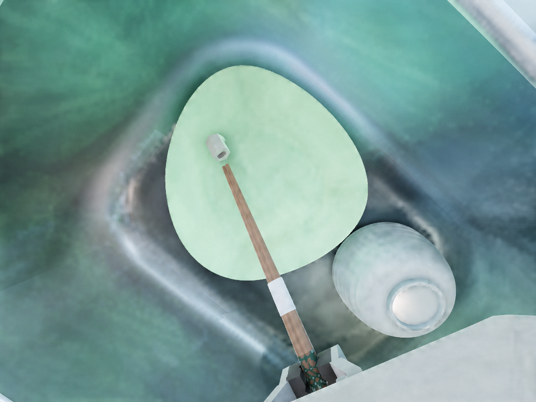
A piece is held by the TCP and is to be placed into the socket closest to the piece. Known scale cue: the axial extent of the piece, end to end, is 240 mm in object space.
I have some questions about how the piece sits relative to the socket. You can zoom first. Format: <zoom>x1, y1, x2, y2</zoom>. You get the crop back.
<zoom>170, 120, 270, 220</zoom>
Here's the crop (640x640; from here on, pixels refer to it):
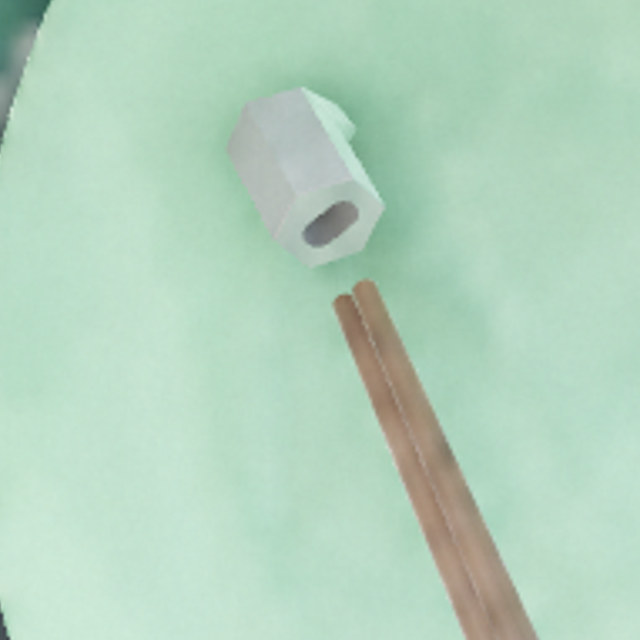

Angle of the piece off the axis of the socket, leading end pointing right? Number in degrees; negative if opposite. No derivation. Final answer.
4.4

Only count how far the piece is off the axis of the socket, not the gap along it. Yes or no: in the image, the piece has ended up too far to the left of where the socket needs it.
Yes

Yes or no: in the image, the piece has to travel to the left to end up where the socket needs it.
No

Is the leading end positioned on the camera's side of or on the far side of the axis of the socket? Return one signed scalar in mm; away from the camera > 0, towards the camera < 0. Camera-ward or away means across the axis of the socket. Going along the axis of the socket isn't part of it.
-3.6
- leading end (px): (353, 293)
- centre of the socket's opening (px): (330, 224)
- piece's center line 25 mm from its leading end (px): (406, 417)
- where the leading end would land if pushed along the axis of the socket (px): (310, 216)
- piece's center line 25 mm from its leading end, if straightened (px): (418, 411)
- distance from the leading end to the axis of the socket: 4.2 mm
